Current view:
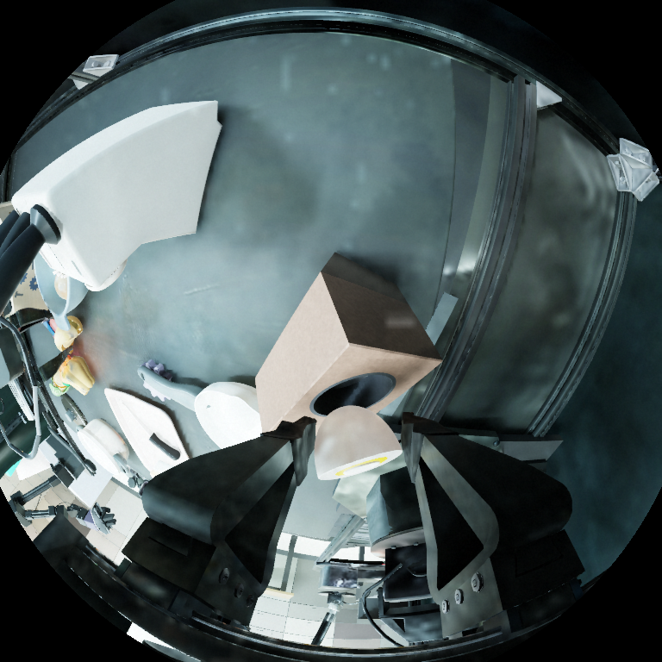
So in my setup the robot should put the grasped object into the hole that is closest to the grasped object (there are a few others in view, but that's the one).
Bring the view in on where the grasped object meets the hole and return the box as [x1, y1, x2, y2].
[250, 320, 450, 520]
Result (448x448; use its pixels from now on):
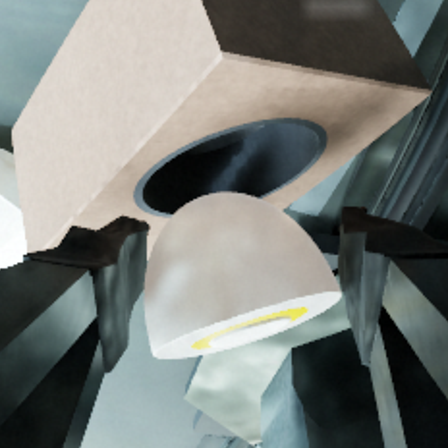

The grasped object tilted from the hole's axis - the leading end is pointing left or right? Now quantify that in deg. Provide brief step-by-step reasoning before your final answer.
Leading end at [205, 200]
20 mm back along its center line: [234, 288]
If it were straight, that would be at [234, 289]
The difference has a component of 0.9 px right
At about 5.15 px/mm, that's 0.9 / 5.15 = 0.2 mm
Its rear end leans asin(0.2 / 20) = 1° that way, so its leading end points left
Answer: Left, 1 degree
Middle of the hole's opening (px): [233, 174]
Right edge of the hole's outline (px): [319, 144]
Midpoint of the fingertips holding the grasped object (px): [244, 230]
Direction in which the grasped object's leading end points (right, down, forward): [-0.26, -0.72, 0.64]
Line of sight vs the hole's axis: 68 degrees

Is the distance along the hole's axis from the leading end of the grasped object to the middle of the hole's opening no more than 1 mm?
No
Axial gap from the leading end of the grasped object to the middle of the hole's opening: 3.6 mm
